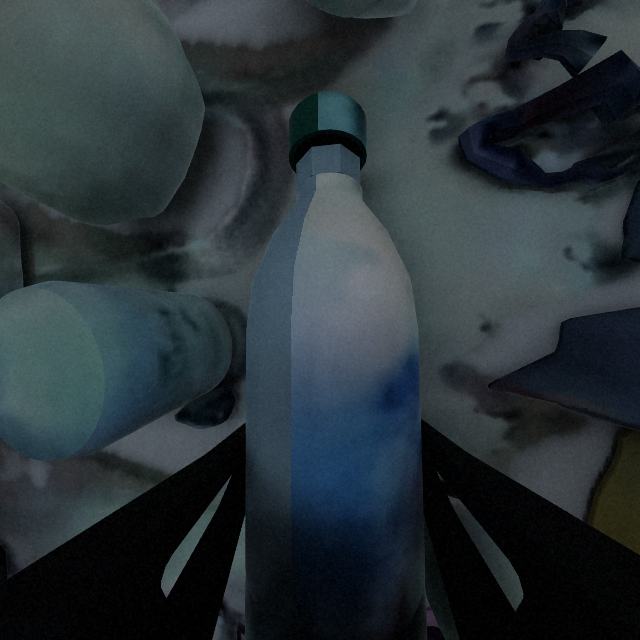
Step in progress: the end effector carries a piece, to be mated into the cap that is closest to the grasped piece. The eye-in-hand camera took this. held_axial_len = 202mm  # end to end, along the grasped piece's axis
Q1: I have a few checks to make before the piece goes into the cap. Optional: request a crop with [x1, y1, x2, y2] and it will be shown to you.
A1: [190, 70, 490, 370]
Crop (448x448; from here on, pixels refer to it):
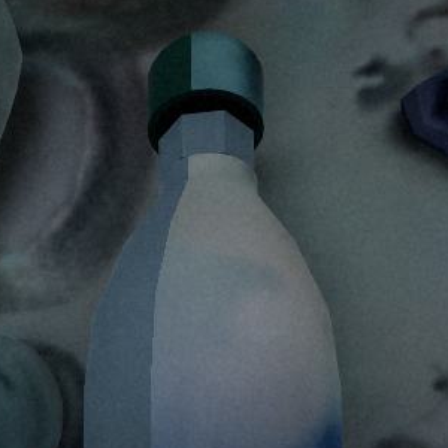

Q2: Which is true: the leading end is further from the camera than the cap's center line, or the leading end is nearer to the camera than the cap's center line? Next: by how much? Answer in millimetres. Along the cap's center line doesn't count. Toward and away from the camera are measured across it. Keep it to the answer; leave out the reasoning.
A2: Further, 0.4 mm

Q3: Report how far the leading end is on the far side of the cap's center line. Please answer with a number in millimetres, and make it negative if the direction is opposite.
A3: 0.4

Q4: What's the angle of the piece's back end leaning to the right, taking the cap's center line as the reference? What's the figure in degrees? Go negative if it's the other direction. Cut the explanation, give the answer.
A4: 0

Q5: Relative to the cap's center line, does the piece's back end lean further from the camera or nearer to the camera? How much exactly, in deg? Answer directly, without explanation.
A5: Nearer, 5°

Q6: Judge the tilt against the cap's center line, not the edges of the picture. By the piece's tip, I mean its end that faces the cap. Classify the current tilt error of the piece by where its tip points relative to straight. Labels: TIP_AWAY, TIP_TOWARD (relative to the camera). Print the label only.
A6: TIP_AWAY
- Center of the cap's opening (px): (205, 136)
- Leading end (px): (206, 150)
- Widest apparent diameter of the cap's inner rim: 103 px
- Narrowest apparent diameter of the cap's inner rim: 71 px
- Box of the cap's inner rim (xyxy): [154, 95, 257, 166]
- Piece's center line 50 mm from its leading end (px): (208, 316)
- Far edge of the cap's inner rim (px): (205, 167)
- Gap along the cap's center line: 3.6 mm
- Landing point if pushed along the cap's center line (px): (206, 137)
